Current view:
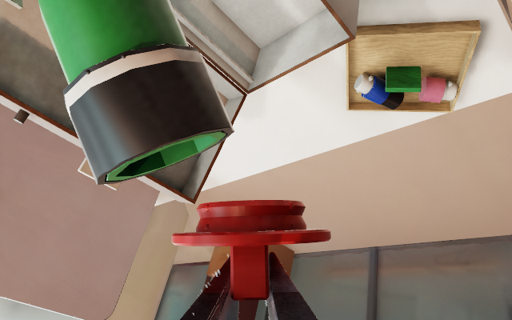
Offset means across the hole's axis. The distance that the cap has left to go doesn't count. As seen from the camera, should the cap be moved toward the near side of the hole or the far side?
far
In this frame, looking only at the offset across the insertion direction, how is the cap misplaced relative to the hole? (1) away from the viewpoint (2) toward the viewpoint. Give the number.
2
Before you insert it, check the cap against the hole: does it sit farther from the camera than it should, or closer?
Closer
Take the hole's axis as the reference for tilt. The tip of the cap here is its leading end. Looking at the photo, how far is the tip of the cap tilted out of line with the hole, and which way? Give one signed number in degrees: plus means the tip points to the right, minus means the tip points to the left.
22°
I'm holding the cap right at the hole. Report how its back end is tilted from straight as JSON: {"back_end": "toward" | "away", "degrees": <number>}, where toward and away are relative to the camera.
{"back_end": "toward", "degrees": 5}
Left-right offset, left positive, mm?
-23.2 mm
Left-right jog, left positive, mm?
23.2 mm
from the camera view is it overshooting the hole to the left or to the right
to the right
